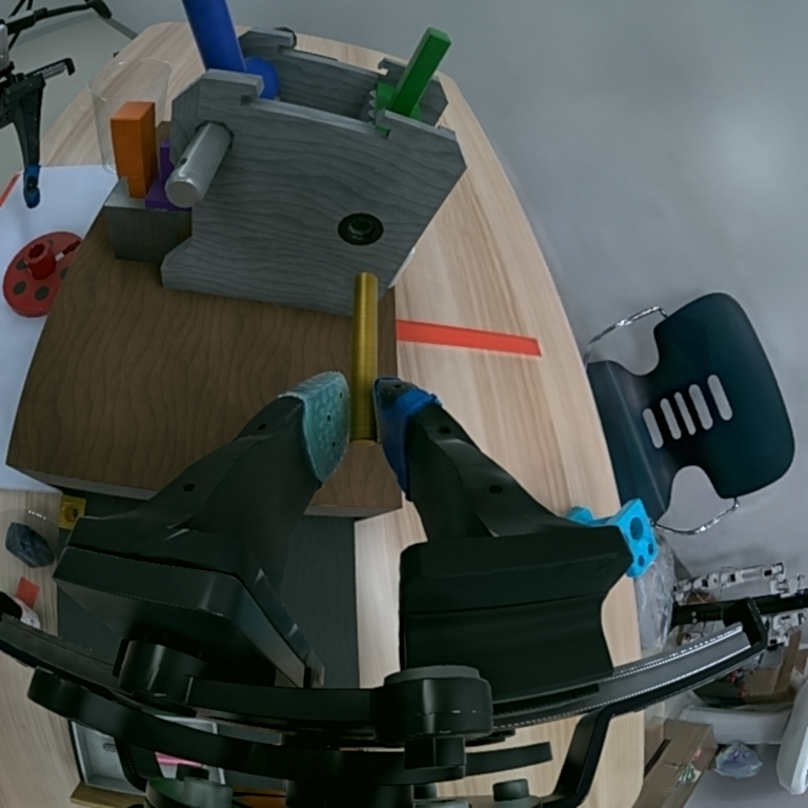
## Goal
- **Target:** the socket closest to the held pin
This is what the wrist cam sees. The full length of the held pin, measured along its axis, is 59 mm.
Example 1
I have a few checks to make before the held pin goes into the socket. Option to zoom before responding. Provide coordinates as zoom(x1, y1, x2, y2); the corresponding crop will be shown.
zoom(280, 190, 480, 390)
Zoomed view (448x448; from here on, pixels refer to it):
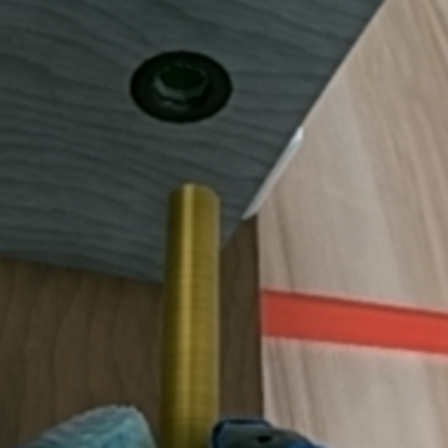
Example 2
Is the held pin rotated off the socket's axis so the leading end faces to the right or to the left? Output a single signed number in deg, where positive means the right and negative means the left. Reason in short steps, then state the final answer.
Leading end at (192, 198)
30 mm back along its center line: (189, 363)
If it were straight, that would be at (185, 363)
The difference has a component of 3.3 px to the right
At about 7.17 px/mm, that's 3.3 / 7.17 = 0.5 mm
Its rear end leans asin(0.5 / 30) = 1° that way, so its leading end points to the left
=> -1
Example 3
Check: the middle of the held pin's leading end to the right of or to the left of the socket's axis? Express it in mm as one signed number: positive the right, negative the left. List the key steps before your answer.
Leading end at (192, 198), socket at (181, 88)
Gap along the axis ≈ 25.8 mm
Pushed straight in, it lands at (198, 88)
Its miss has a component of 17.4 px to the right
Scale that way ≈ 5.76 px/mm
Offset = 17.4 / 5.76 = 3.0 mm
=> +3.0
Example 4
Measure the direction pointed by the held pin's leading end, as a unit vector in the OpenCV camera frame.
[-0.03, -0.93, 0.38]
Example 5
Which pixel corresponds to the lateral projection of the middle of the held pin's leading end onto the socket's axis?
(173, 198)
